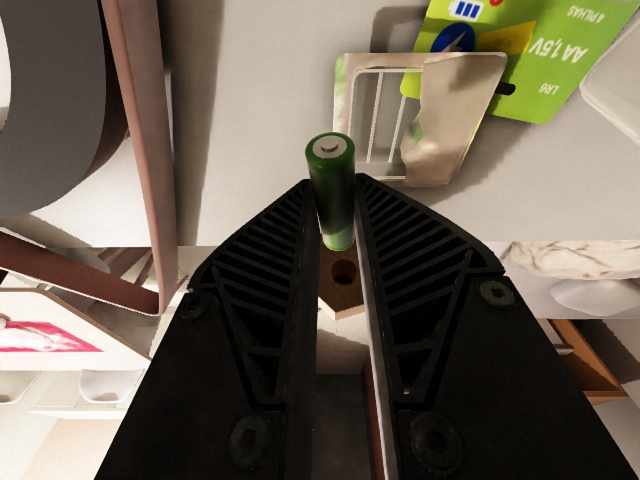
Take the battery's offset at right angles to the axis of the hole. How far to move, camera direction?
4.4 mm toward the camera.

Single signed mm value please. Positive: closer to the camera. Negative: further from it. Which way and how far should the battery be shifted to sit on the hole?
4.4

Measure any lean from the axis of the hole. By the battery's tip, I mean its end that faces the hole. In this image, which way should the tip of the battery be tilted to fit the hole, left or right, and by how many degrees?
Left, 4 degrees

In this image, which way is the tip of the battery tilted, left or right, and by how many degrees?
Right, 4 degrees

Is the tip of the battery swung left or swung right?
It's swung right.

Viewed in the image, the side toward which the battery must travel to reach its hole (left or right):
Right

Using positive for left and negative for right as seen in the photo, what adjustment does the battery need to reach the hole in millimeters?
-3.9 mm

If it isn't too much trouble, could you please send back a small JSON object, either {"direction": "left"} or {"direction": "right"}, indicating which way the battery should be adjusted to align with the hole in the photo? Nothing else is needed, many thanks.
{"direction": "right"}

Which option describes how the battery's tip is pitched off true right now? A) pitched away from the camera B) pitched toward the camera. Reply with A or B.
B

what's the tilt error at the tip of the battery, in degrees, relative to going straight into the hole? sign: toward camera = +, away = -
+5°
